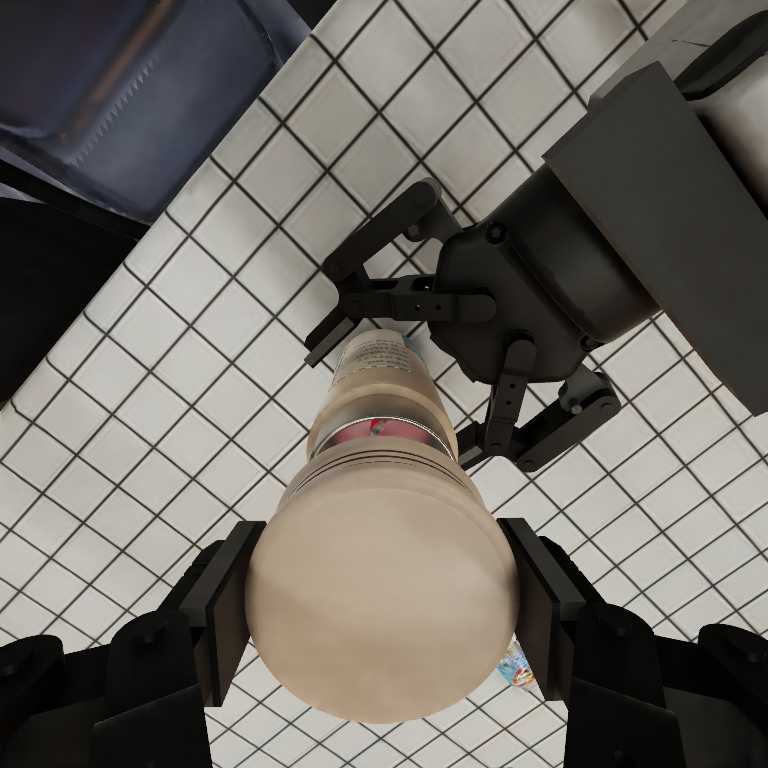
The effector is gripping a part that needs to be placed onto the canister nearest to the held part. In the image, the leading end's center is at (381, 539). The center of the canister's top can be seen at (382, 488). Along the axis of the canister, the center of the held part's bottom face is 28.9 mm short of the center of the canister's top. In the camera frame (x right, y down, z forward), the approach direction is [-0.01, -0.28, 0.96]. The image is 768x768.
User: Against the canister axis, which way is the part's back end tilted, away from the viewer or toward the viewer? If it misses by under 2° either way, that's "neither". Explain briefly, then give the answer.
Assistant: Leading end at (381, 539)
30 mm back along its center line: (382, 607)
If it were straight, that would be at (382, 621)
The difference has a component of 13.8 px toward the viewer
At about 3.51 px/mm, that's 13.8 / 3.51 = 3.9 mm
Its back end leans asin(3.9 / 30) = 7° that way, so its leading end points away from the viewer
Final answer: Toward

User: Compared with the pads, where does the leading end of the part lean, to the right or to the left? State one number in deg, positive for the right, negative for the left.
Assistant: 0
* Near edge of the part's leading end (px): (380, 434)
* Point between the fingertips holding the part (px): (381, 551)
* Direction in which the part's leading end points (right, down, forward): [-0.02, -0.15, 0.99]
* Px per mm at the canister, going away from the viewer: 2.5
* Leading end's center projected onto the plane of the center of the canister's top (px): (381, 489)
